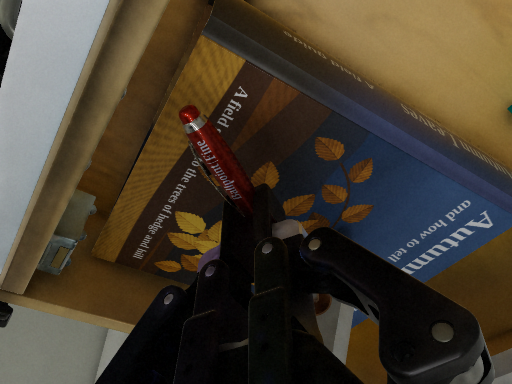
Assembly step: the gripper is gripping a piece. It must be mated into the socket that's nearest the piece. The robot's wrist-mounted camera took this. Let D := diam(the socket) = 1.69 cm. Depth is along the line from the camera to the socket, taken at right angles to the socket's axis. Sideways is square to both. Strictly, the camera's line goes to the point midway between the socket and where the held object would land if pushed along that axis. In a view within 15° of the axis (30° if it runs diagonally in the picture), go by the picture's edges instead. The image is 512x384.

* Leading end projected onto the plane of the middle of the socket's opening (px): (318, 302)
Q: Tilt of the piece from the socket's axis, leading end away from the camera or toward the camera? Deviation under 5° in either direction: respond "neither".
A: Toward
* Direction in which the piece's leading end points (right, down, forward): [0.46, 0.70, 0.54]
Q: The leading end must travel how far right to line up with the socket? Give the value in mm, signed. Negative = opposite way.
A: -0.3
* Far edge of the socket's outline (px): (309, 290)
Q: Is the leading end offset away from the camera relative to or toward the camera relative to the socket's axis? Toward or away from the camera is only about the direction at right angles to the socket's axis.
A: Toward
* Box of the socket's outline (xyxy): [302, 287, 330, 314]
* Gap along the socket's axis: 3.5 mm
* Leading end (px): (316, 299)
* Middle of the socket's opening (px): (316, 300)
